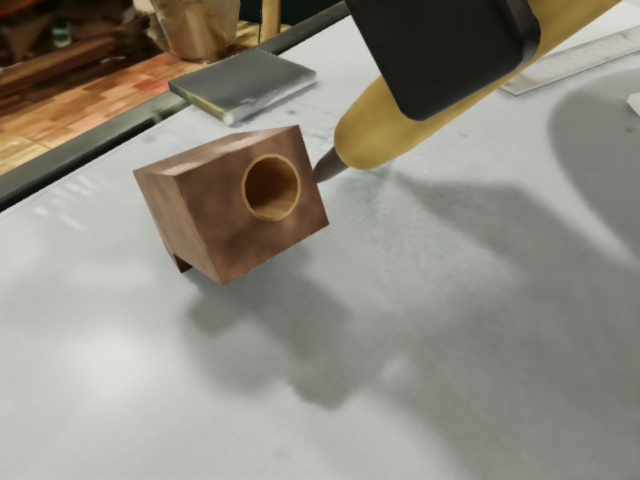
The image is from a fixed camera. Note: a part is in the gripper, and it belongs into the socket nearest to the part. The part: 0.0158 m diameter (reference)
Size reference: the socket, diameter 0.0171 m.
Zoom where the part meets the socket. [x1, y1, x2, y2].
[160, 70, 420, 330]
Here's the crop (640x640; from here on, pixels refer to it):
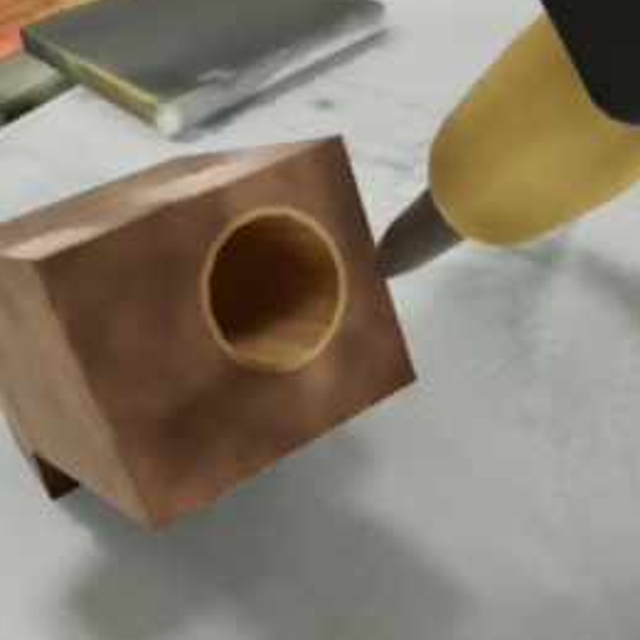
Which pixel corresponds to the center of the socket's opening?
(276, 290)
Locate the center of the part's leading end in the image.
(383, 264)
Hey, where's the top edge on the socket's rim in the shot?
(282, 214)
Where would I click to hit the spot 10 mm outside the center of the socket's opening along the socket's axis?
(322, 295)
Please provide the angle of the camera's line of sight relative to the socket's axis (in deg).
29
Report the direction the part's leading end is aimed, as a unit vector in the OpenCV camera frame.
[-0.51, 0.27, 0.82]
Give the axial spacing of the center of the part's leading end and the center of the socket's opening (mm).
9.6
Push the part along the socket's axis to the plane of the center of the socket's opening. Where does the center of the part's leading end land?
(337, 261)
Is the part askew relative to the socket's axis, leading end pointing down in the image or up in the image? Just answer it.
down
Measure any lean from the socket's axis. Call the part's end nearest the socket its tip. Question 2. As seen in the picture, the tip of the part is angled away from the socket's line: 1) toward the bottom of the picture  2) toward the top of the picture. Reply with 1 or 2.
1
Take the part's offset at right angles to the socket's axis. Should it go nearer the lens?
Yes
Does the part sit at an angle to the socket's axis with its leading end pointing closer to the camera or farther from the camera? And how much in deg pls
4° farther
